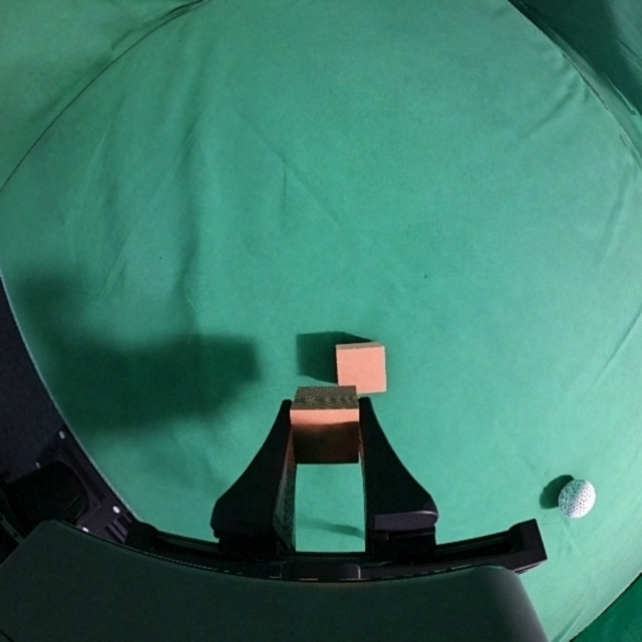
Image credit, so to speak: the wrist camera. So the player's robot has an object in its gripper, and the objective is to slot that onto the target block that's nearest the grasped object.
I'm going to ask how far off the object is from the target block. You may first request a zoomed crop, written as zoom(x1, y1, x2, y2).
zoom(220, 290, 410, 480)
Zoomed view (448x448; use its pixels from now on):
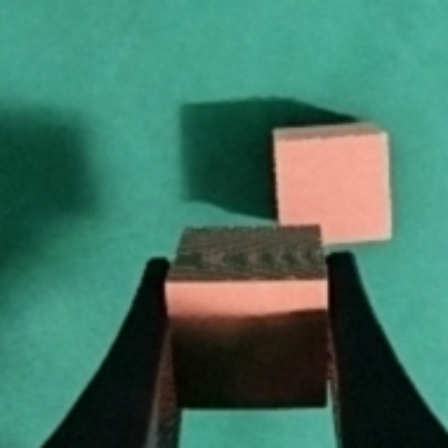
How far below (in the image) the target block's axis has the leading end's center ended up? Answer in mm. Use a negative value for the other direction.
+15.6
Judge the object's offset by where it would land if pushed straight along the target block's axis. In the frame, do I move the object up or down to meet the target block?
up
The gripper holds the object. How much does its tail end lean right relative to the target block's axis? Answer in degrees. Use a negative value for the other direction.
-1.1
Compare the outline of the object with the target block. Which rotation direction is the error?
Clockwise
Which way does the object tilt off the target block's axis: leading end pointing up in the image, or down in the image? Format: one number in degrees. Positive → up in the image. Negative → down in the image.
+7.1
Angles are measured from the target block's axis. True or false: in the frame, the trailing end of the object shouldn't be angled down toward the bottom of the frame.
True
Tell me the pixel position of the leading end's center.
(254, 284)
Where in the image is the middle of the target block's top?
(333, 191)
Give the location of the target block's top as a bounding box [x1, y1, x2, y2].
[272, 132, 392, 248]
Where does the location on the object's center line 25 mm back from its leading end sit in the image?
(249, 337)
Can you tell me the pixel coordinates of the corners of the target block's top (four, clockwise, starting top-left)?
(272, 140), (387, 132), (392, 239), (279, 248)
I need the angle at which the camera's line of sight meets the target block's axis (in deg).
12.2°
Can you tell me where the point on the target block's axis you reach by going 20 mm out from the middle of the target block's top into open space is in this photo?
(340, 206)
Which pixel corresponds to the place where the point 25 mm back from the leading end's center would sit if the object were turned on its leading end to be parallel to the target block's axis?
(251, 324)
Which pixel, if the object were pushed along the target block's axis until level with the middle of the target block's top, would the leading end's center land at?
(256, 246)
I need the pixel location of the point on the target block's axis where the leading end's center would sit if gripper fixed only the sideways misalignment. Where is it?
(346, 219)
